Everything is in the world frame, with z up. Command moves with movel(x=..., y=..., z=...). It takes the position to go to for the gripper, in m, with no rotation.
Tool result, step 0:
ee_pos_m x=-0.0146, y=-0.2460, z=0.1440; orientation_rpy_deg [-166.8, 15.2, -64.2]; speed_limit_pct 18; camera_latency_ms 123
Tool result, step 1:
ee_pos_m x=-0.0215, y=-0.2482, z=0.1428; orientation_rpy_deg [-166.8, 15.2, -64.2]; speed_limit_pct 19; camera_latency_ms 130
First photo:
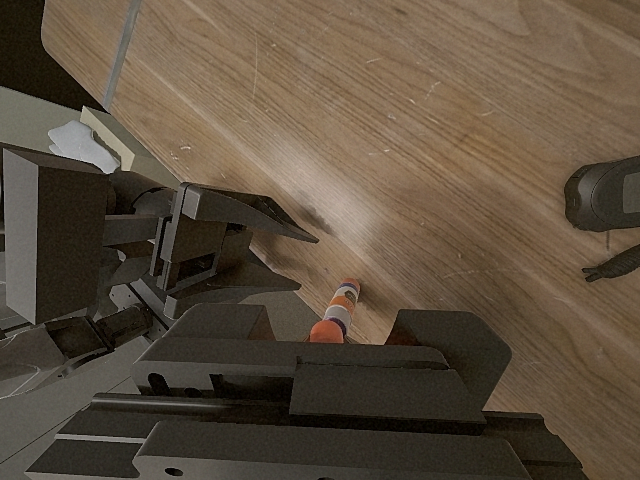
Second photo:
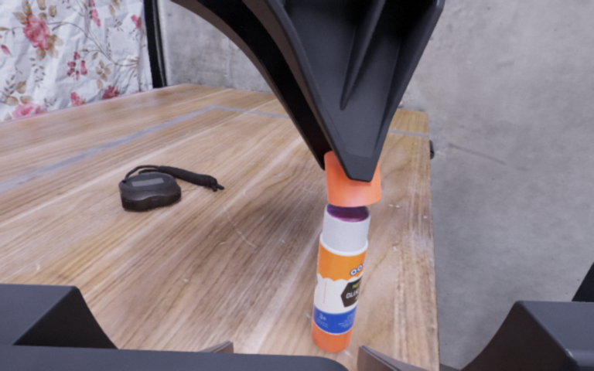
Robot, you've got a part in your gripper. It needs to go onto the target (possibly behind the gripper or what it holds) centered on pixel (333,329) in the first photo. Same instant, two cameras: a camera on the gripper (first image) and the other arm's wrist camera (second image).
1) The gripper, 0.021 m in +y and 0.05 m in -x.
movel(x=-0.0715, y=-0.2272, z=0.1428)

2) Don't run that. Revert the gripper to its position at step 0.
movel(x=-0.0146, y=-0.2460, z=0.1440)

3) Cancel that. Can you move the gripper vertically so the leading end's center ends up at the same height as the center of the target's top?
movel(x=-0.0215, y=-0.2482, z=0.1338)
